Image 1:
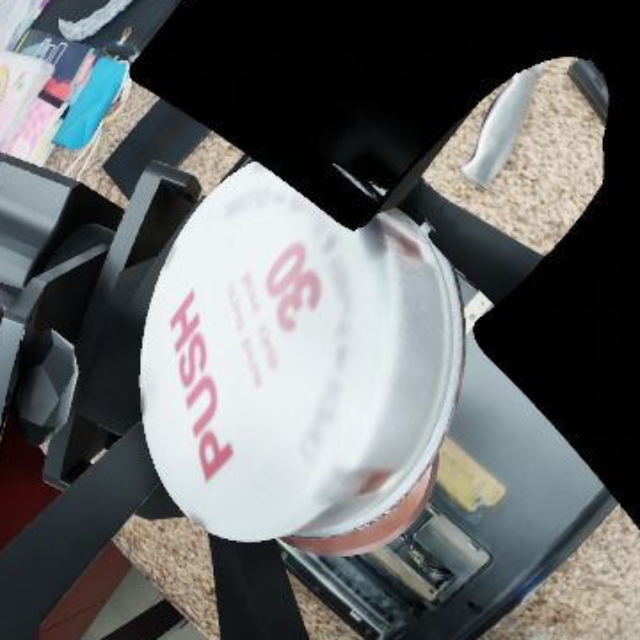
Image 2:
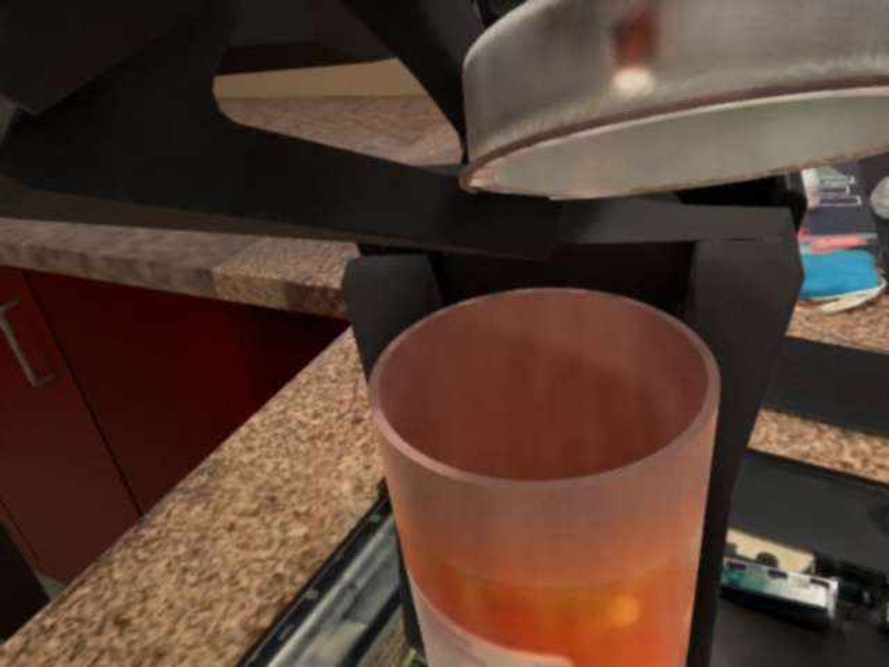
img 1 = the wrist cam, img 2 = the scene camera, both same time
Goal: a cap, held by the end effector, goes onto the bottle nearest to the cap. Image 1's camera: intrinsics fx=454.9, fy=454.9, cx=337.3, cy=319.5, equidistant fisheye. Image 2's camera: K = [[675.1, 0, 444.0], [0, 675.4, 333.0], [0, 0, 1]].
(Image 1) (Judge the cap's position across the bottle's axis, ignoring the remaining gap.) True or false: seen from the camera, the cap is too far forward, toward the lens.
True

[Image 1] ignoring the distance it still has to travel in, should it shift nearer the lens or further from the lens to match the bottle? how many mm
further from the lens, 8 mm

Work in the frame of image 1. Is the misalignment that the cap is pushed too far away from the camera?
No

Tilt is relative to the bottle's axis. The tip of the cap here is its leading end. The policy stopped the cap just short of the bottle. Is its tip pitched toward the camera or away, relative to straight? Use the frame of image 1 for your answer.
Its tip is pitched toward the camera.

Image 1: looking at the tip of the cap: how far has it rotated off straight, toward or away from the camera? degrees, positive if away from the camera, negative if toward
-24°

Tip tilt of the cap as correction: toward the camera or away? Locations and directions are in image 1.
As correction, the tip should be tilted 24° away from the camera.

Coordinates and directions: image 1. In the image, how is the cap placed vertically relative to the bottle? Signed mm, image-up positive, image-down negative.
+20 mm

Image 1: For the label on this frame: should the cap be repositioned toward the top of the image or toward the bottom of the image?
Bottom

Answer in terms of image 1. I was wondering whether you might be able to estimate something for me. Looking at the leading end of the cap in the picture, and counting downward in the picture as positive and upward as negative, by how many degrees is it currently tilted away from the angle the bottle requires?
+12°

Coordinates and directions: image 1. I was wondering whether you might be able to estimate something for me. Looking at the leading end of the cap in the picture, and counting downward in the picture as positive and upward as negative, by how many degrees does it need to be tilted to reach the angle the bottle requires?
-12°

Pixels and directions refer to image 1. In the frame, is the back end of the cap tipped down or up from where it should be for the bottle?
up
